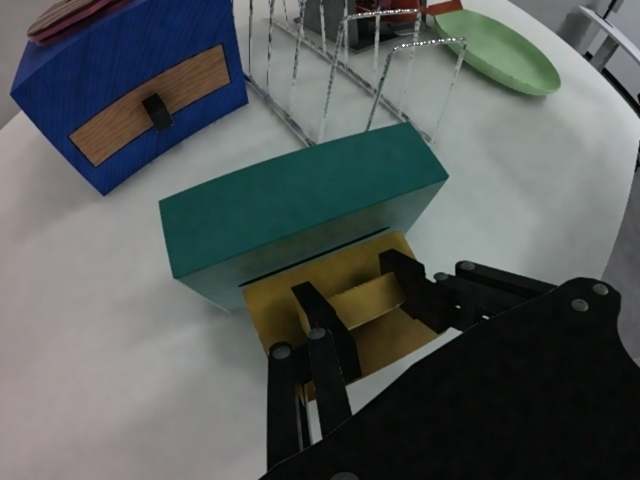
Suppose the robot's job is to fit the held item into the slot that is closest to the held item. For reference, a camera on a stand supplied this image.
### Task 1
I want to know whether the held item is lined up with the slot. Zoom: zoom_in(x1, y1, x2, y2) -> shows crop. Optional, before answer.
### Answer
zoom_in(170, 130, 470, 430)
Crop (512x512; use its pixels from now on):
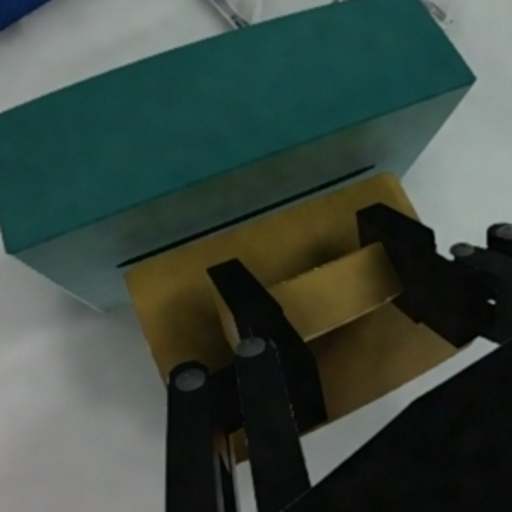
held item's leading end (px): (267, 218)
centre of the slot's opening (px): (252, 214)
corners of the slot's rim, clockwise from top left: (114, 265), (377, 162), (372, 169), (118, 269)
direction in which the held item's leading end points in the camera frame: [-0.40, -0.85, 0.34]
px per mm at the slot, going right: 4.0
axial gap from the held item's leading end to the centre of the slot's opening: 4.4 mm
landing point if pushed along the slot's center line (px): (259, 201)
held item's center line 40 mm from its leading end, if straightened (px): (340, 377)
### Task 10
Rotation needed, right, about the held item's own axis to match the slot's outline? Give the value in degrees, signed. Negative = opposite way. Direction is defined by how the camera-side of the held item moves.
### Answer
-4
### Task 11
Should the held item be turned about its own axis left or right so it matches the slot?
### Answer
left
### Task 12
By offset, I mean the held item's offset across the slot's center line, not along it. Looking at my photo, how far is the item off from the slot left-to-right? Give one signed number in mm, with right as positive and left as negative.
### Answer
+3.0 mm
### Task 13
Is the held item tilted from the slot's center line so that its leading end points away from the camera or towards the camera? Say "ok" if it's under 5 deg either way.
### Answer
ok
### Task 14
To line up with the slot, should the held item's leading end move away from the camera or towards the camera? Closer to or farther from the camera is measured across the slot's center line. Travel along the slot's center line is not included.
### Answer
away
